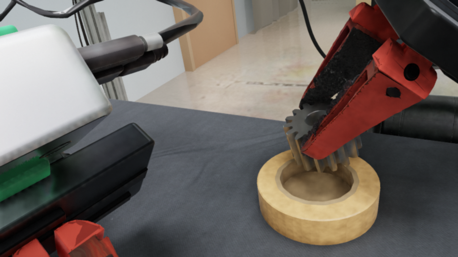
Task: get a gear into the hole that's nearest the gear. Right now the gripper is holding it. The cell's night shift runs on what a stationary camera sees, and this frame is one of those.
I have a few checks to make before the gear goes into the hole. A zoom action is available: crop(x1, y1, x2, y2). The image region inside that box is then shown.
crop(250, 97, 410, 257)
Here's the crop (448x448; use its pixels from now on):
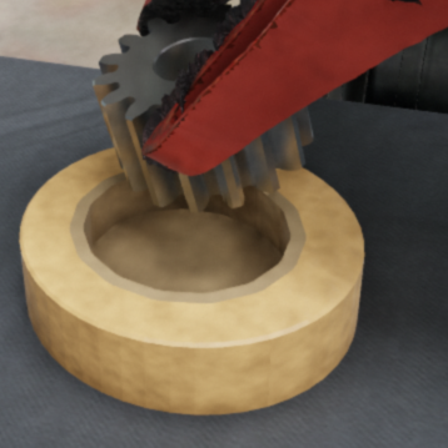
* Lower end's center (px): (213, 147)
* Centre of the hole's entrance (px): (184, 225)
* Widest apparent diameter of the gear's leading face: 192 px
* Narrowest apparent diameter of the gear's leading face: 119 px
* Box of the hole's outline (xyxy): [84, 169, 290, 292]
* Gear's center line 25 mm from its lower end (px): (189, 59)
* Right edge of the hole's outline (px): (290, 229)
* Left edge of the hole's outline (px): (83, 221)
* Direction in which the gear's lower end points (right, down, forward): [0.35, 0.78, 0.51]
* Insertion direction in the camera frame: [0.13, 0.87, 0.48]
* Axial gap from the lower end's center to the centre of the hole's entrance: 10.1 mm
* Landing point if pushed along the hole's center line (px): (213, 184)
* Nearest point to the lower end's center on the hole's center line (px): (183, 188)
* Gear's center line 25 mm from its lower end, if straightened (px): (214, 50)
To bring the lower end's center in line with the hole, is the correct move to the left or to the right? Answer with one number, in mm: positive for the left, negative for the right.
6.3
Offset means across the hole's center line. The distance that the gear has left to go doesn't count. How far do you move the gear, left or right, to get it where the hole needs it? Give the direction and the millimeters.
6.3 mm left
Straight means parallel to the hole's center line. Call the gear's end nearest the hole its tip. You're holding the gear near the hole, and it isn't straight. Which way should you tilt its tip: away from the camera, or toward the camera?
toward
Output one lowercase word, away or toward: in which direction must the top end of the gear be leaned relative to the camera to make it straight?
away
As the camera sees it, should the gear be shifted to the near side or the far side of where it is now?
the near side
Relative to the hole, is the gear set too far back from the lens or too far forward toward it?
Too far back from the lens, 16.0 mm.
